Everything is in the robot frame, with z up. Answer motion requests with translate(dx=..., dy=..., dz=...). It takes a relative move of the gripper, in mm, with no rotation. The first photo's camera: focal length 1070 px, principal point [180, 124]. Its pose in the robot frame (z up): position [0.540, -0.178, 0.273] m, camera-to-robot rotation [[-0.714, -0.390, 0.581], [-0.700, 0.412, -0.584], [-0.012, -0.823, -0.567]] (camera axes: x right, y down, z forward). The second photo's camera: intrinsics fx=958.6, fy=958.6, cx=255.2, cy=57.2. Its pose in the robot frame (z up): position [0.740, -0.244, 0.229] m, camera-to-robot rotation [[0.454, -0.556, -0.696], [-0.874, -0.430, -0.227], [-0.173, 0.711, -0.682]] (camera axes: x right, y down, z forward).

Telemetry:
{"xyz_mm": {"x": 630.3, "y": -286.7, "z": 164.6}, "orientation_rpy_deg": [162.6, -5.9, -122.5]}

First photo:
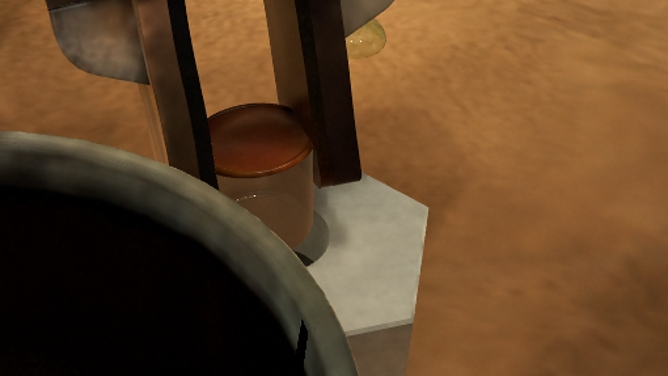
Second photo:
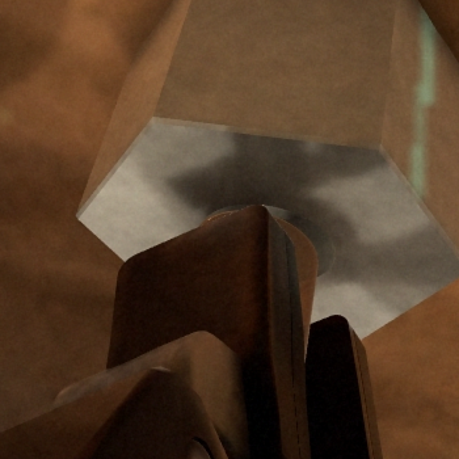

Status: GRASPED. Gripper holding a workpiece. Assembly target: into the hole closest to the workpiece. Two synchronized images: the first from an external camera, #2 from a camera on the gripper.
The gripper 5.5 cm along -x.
translate(dx=-55.0, dy=0.0, dz=0.0)
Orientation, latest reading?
[162.6, -5.9, -122.5]
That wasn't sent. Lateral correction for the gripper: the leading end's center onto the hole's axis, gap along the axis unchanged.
translate(dx=-1.0, dy=-2.1, dz=0.0)
